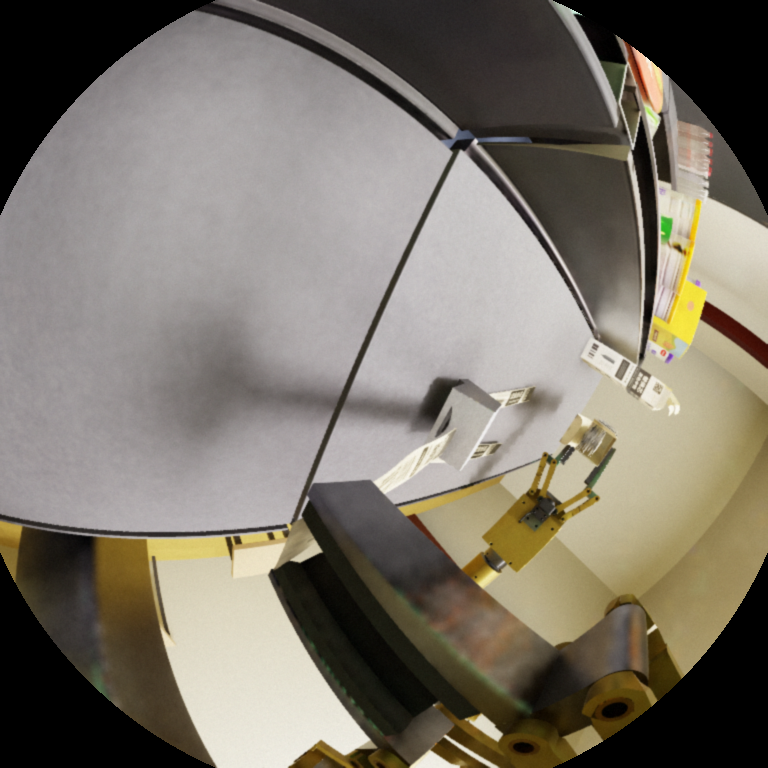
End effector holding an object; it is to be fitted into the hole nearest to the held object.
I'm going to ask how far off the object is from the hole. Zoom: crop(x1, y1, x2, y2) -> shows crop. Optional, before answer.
crop(380, 380, 490, 490)
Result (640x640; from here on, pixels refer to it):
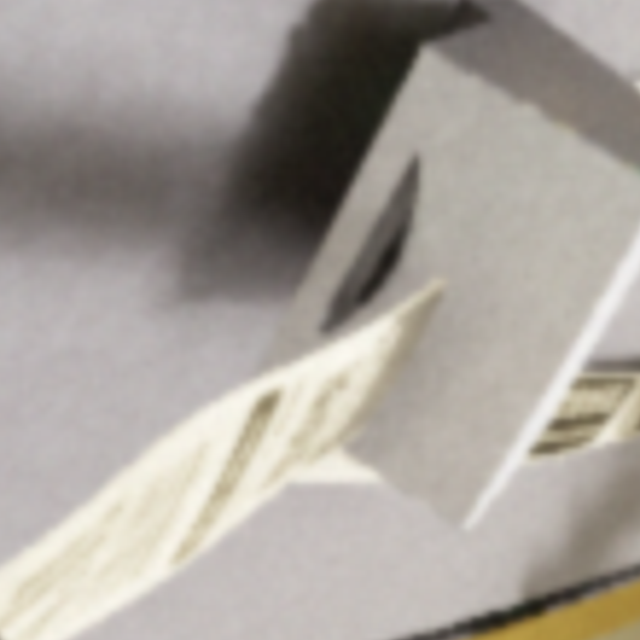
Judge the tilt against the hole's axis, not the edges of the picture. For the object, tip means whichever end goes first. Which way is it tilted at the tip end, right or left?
left
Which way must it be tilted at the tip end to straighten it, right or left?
right
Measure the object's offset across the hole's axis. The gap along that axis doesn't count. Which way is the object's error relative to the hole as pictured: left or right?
Right
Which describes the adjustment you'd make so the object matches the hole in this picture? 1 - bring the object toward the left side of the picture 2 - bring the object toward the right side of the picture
1
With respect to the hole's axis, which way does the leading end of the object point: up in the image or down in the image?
Down
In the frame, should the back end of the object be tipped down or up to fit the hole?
down
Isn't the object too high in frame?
No
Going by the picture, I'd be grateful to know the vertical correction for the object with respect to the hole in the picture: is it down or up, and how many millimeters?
Up, 12.2 mm
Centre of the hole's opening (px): (380, 253)
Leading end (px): (407, 356)
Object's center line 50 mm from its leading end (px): (289, 444)
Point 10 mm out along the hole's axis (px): (356, 268)
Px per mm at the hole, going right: 6.6
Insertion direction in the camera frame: [0.52, -0.09, 0.85]
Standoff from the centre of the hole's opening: 7.9 mm
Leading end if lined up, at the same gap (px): (361, 265)
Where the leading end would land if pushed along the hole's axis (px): (424, 341)
